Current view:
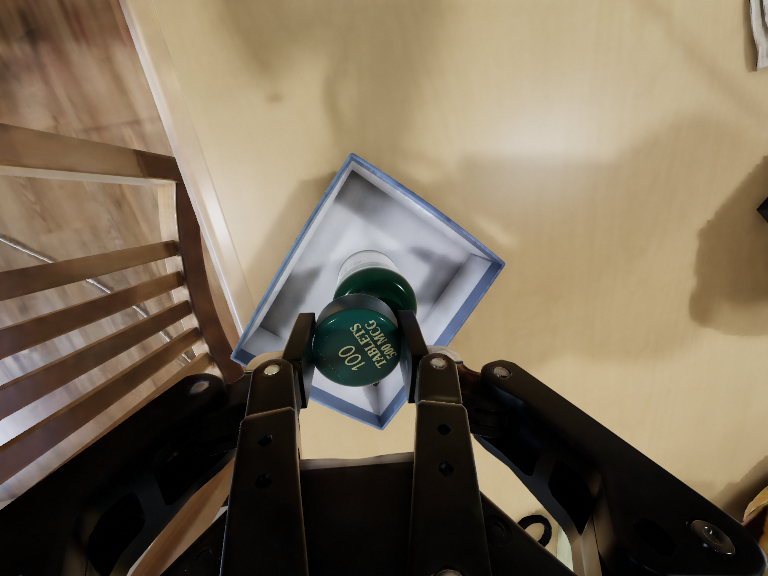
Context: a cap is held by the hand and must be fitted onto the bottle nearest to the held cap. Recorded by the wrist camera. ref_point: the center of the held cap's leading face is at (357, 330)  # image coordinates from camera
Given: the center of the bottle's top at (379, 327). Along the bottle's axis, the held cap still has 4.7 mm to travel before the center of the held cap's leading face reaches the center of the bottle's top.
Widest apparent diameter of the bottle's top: 62 px
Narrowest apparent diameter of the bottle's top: 57 px
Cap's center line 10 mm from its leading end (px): (357, 342)
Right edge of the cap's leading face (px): (397, 325)
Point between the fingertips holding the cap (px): (357, 329)
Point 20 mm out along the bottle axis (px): (383, 345)
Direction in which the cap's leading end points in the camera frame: [-0.08, -0.37, 0.92]
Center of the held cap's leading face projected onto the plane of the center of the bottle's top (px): (356, 326)
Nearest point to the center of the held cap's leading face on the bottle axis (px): (379, 330)
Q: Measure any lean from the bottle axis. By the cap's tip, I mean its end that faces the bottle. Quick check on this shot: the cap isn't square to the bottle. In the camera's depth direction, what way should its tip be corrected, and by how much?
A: Away from the camera, 6.5°
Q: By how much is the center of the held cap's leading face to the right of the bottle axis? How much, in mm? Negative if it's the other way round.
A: -11
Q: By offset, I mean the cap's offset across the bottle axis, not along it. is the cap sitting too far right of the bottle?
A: no
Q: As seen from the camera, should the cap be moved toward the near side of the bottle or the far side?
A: far
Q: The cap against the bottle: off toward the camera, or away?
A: toward the camera
